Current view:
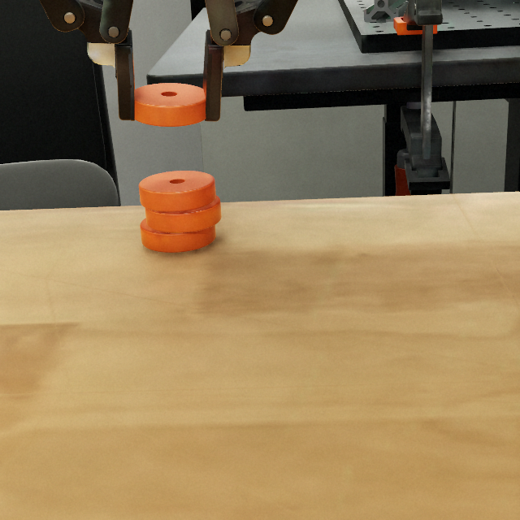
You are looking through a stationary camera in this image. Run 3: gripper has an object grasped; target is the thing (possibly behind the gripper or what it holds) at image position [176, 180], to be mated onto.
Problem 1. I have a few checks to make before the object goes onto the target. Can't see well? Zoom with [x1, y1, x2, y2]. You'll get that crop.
[90, 50, 260, 220]
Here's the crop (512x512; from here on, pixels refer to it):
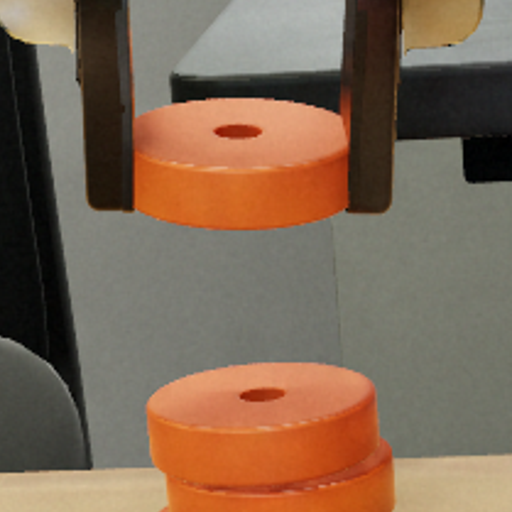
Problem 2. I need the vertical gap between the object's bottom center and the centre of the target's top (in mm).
32
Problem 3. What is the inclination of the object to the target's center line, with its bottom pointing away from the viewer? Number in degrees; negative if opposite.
6
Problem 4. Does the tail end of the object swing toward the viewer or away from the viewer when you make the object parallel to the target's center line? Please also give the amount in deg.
6° away
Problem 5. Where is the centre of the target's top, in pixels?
(261, 393)
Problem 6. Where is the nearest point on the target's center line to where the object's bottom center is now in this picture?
(243, 195)
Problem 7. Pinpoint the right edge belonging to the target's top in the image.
(376, 384)
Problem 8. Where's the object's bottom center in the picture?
(241, 194)
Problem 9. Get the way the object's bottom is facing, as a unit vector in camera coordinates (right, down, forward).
[-0.03, 0.88, 0.47]
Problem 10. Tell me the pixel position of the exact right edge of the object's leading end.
(359, 193)
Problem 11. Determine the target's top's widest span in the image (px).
232
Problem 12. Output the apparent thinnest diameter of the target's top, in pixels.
66
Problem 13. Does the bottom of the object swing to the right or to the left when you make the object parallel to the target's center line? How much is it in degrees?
4° right
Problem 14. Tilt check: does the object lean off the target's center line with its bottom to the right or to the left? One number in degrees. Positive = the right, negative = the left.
-4
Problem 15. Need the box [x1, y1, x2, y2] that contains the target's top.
[145, 360, 376, 429]
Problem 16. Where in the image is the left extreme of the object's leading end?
(121, 196)
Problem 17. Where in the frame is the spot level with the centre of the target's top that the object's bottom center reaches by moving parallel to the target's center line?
(258, 393)
